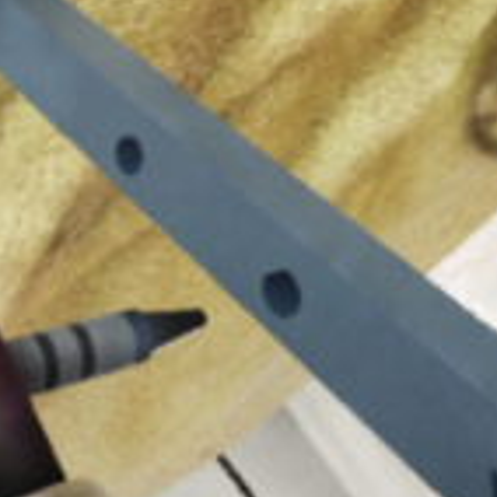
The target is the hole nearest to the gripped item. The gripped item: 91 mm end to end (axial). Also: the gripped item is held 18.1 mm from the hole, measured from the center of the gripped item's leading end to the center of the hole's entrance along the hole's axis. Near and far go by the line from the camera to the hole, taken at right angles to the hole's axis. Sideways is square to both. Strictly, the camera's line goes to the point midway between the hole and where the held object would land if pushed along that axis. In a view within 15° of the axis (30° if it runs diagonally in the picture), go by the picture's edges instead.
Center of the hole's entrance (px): [281, 293]
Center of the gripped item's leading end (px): [203, 316]
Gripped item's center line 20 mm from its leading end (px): [90, 348]
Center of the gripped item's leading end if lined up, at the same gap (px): [203, 316]
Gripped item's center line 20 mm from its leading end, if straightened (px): [101, 347]
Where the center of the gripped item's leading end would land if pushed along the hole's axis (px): [281, 293]

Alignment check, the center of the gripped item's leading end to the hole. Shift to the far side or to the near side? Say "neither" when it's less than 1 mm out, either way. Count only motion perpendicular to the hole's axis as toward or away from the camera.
neither

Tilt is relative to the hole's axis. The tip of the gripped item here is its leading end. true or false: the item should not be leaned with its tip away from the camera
false

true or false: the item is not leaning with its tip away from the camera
true
